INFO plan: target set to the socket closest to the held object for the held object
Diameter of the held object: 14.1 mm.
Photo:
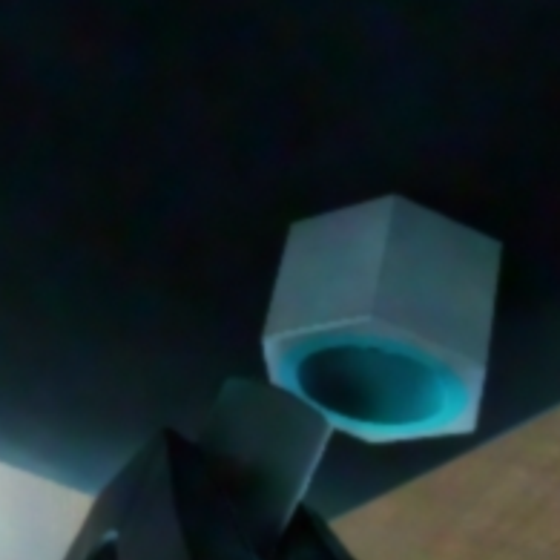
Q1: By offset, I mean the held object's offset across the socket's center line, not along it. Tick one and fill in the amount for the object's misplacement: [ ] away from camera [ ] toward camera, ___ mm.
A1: Toward camera, 3.7 mm
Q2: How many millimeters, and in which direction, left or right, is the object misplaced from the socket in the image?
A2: 10.5 mm, left
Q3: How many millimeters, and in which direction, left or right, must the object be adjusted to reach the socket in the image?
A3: 10.5 mm, right
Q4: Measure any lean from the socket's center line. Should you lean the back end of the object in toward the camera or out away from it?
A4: toward
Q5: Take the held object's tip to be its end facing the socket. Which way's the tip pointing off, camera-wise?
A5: Toward the camera.
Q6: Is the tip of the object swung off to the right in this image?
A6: Yes.
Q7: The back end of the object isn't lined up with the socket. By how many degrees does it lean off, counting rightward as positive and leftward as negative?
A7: -12°
